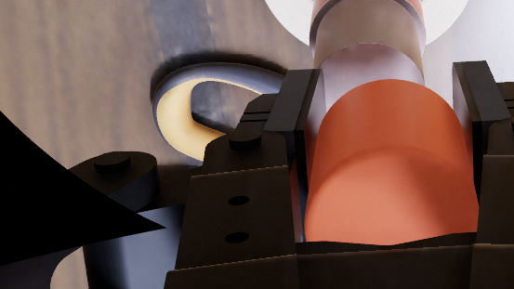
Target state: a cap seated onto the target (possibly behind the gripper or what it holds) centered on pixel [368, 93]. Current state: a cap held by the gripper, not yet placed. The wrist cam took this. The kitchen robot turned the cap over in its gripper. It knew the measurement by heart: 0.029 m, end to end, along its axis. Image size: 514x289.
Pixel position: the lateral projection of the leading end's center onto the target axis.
[368, 158]
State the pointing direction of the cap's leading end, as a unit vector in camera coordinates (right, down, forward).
[-0.06, -0.29, 0.95]
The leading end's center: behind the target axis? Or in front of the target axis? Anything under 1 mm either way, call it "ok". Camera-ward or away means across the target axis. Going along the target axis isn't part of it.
in front
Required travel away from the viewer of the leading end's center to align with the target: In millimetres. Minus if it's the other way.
+2.1
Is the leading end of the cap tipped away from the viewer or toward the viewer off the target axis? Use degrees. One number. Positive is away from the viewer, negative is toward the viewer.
+10
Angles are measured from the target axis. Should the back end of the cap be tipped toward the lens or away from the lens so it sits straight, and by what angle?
Away from the lens, 10°
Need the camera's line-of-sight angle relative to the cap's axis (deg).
25
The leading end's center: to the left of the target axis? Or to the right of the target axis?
right
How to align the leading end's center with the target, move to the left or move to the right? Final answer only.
left
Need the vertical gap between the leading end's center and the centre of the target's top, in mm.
23.0
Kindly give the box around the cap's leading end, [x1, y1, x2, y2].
[316, 78, 464, 214]
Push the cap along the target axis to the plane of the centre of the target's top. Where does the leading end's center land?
[387, 84]
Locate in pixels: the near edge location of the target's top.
[366, 42]
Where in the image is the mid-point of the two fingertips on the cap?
[389, 122]
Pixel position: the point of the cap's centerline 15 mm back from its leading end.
[391, 187]
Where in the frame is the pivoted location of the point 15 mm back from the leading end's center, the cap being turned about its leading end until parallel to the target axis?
[393, 199]
